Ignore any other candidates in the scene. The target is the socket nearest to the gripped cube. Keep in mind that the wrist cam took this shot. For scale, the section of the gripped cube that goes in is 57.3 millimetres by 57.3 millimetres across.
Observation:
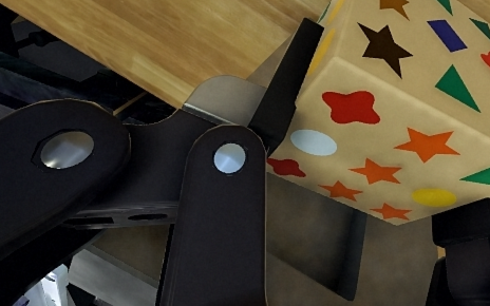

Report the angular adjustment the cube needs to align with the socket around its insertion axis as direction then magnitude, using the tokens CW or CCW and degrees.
CW 9

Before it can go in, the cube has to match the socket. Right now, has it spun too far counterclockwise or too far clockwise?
counterclockwise

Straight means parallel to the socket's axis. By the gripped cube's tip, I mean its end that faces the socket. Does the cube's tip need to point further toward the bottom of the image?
Yes

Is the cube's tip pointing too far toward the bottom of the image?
No

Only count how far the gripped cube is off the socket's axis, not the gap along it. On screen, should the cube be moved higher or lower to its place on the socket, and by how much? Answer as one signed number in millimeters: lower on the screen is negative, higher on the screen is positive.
-2.7 mm

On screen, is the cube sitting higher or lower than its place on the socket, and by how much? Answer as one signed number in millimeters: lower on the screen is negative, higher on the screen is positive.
+2.7 mm

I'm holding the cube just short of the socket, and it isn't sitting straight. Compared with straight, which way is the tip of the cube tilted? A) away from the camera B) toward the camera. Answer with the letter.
A

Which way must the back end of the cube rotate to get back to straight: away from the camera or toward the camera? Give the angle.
Away from the camera, 12°

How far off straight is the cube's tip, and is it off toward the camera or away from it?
12°, away from the camera

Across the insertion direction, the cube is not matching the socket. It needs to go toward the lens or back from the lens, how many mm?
Toward the lens, 11.6 mm.

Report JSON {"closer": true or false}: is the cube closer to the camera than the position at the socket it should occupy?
{"closer": false}

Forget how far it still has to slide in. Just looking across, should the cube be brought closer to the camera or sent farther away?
closer
